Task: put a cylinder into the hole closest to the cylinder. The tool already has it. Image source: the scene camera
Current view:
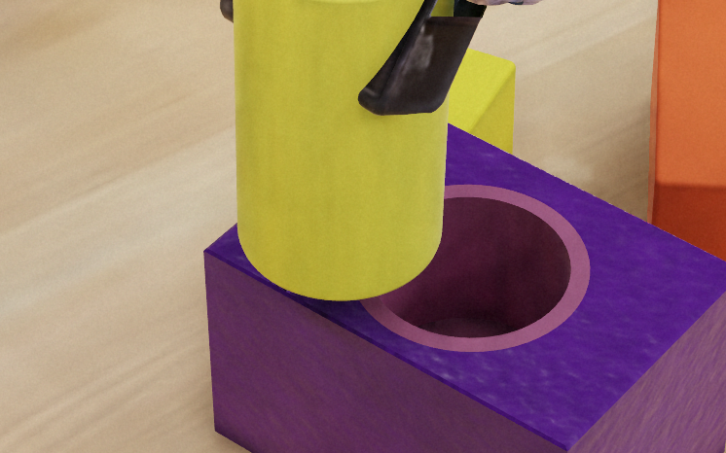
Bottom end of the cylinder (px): [339, 229]
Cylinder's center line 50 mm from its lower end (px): [342, 35]
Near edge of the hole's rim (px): [470, 337]
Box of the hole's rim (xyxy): [368, 197, 570, 337]
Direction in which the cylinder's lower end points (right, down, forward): [-0.02, 0.70, 0.71]
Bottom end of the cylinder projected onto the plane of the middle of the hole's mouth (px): [341, 306]
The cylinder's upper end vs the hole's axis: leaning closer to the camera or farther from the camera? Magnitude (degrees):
Closer, 2 degrees
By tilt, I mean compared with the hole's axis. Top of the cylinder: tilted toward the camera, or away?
Toward
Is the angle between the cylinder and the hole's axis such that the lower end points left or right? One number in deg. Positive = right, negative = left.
-1
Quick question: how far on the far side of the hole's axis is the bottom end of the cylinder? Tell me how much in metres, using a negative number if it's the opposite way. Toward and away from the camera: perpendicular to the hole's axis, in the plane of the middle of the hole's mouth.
-0.0119
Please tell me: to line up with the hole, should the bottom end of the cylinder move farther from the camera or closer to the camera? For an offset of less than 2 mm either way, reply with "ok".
Farther
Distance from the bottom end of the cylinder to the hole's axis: 0.0283 m
